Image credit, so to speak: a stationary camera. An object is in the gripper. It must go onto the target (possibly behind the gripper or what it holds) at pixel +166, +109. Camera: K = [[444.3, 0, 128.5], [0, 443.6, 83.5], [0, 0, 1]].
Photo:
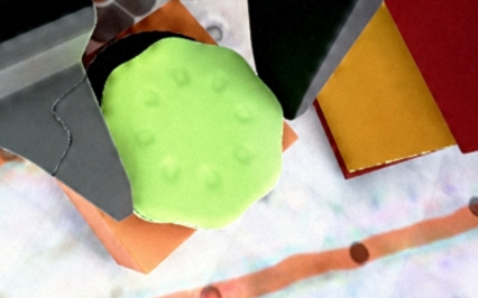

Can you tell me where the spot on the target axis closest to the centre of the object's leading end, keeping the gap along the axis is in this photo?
[168, 106]

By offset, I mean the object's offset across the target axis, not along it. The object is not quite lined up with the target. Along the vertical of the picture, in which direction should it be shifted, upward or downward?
Upward

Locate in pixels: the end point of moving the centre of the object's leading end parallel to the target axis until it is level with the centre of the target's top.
[182, 136]

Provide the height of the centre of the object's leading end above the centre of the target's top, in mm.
2.3

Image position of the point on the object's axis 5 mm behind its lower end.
[190, 129]

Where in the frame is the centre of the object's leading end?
[184, 134]

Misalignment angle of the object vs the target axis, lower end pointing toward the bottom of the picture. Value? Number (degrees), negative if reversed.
-1

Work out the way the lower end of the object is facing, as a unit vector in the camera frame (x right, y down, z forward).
[-0.16, 0.32, 0.94]

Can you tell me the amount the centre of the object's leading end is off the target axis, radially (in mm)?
8.1
